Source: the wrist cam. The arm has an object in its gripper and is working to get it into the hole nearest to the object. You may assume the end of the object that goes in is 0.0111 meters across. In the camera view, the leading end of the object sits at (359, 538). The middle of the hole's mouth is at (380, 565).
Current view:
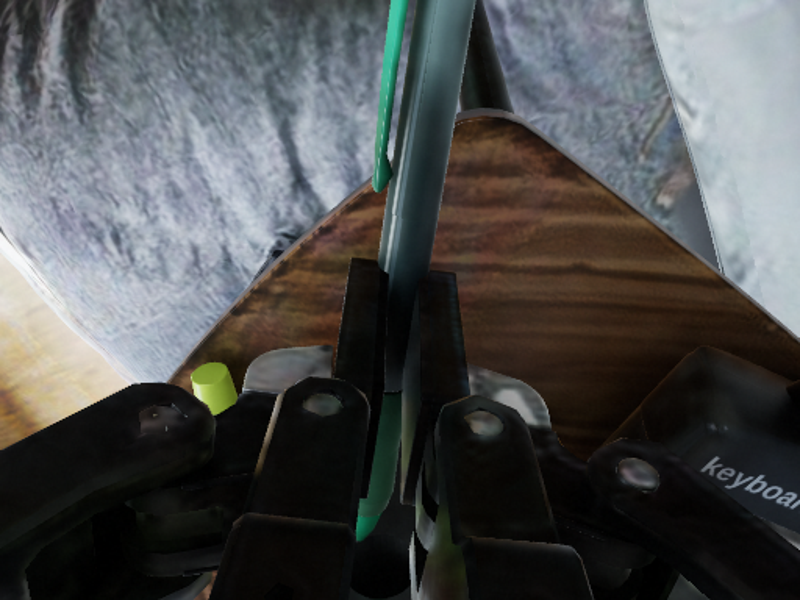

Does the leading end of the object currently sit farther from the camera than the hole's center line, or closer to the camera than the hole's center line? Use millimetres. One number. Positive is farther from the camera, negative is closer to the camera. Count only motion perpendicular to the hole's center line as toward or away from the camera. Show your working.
Leading end at (359, 538), hole at (380, 565)
Gap along the axis ≈ 2.4 mm
Pushed straight in, it lands at (360, 545)
Its miss has a component of 22.0 px farther from the camera
Scale that way ≈ 3.73 px/mm
Offset = 22.0 / 3.73 = 5.9 mm
Answer: 5.9
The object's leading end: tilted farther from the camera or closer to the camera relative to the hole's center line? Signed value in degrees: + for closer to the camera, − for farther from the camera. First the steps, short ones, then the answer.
If it were straight, the object would be seen about 39° from end-on
It's seen about 41° from end-on
Its tail end leans 41 - 39 = 2° farther from the camera, so its leading end points closer to the camera
Answer: 2
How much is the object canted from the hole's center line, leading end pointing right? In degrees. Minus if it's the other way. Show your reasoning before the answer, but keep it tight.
Leading end at (359, 538)
50 mm back along its center line: (388, 361)
If it were straight, that would be at (345, 365)
The difference has a component of 42.4 px right
At about 5.26 px/mm, that's 42.4 / 5.26 = 8.1 mm
Its tail end leans asin(8.1 / 50) = 9° that way, so its leading end points left
Answer: -9
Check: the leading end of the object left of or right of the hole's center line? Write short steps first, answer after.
Leading end at (359, 538), hole at (380, 565)
Gap along the axis ≈ 2.4 mm
Pushed straight in, it lands at (360, 545)
Its miss has a component of 18.8 px left
Scale that way ≈ 4.44 px/mm
Offset = 18.8 / 4.44 = 4.2 mm
Answer: Left
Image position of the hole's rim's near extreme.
(383, 598)
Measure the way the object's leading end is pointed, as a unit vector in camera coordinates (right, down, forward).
[-0.14, 0.85, 0.51]
